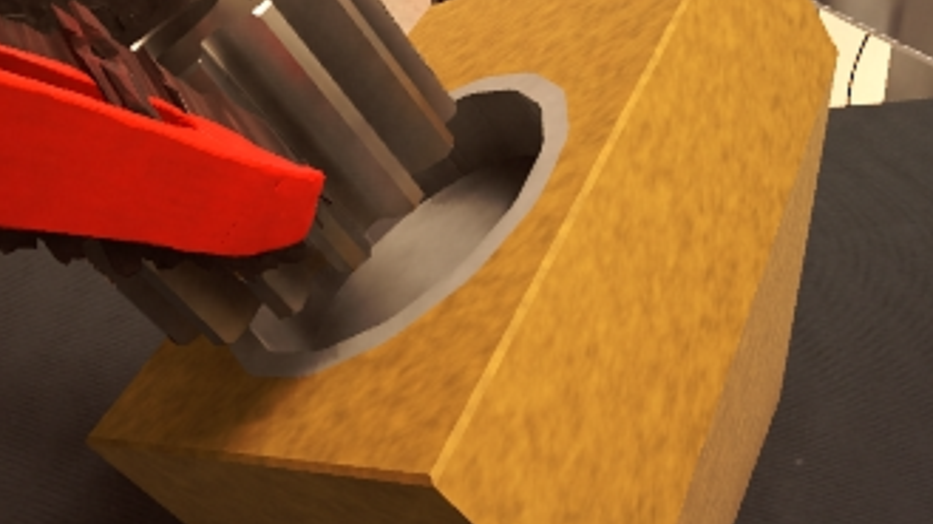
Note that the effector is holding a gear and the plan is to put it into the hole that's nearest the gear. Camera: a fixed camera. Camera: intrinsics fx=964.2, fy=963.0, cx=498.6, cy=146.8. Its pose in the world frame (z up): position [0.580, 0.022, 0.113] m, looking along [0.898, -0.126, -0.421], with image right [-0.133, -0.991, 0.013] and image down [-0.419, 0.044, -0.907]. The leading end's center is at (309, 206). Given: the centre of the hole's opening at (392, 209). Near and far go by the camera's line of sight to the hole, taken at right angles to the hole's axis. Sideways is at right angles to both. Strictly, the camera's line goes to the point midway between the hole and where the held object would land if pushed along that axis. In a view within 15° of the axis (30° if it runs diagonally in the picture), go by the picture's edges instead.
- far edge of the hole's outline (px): (348, 166)
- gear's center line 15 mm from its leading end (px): (226, 112)
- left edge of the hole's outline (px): (252, 333)
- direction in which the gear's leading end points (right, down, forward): [0.53, 0.73, 0.44]
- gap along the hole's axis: 7.7 mm
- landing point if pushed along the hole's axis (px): (349, 251)
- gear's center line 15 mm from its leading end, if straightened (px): (223, 113)
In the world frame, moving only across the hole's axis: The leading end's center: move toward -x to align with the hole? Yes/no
no
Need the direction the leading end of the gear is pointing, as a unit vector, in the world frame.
[0.02, -0.55, -0.84]
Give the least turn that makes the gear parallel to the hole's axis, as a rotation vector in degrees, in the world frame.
[-2, 1, -1]
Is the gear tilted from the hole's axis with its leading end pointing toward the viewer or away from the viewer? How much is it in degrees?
2 deg away
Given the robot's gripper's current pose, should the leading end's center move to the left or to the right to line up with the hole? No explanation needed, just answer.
right
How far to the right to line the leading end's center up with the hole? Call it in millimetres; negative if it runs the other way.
7.2
